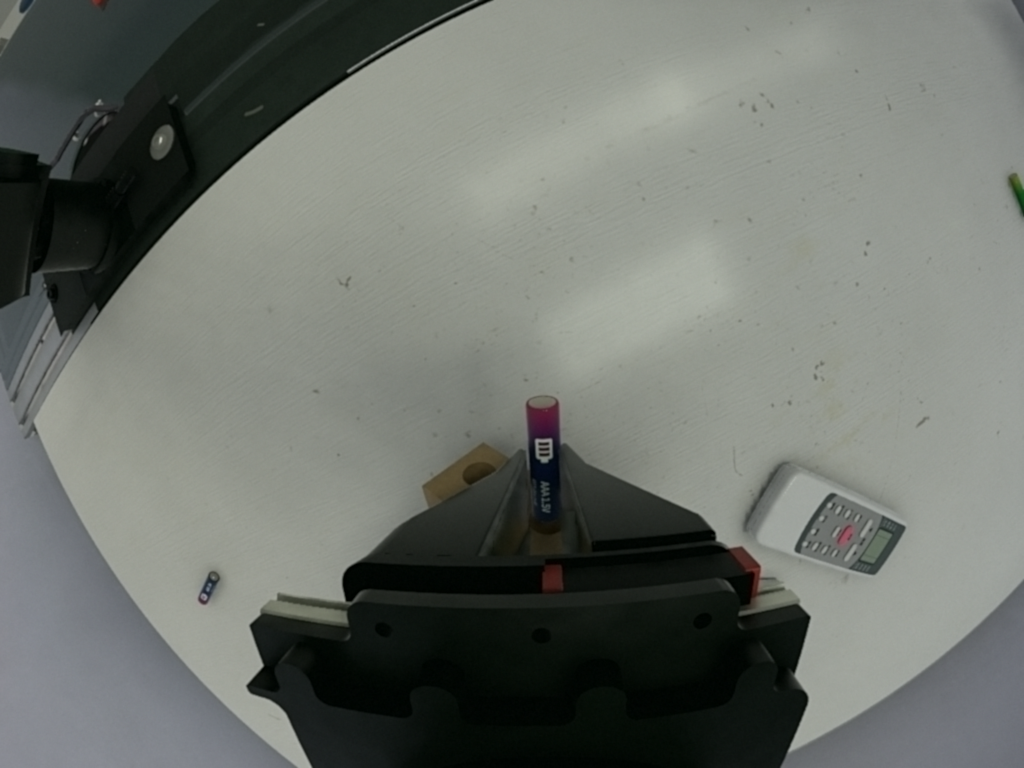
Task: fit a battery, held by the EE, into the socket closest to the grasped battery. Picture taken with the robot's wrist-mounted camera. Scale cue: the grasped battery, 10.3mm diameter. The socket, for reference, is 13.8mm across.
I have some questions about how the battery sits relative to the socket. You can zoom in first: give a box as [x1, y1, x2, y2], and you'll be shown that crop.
[470, 420, 620, 570]
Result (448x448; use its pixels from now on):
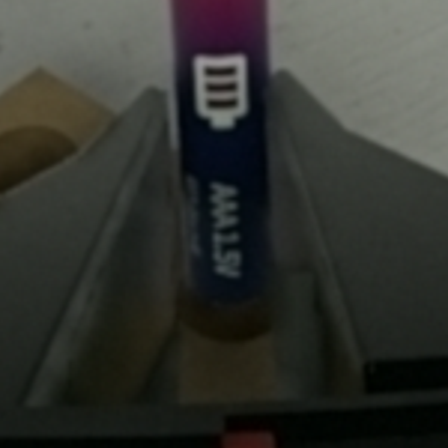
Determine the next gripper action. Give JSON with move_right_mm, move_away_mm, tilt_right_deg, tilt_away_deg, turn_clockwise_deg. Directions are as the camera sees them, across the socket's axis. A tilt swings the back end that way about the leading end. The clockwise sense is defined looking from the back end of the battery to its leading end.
{"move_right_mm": 0.1, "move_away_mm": 1.7, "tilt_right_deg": 1, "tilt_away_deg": -10, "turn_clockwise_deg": 0}
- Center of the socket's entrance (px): (232, 296)
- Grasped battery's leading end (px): (231, 286)
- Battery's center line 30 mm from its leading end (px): (221, 69)
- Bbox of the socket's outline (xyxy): [175, 253, 290, 342]
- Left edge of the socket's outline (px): (174, 298)
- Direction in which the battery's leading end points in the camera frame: [0.08, 0.91, 0.41]
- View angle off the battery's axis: 49°
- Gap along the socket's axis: 4.1 mm
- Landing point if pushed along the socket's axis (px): (232, 308)
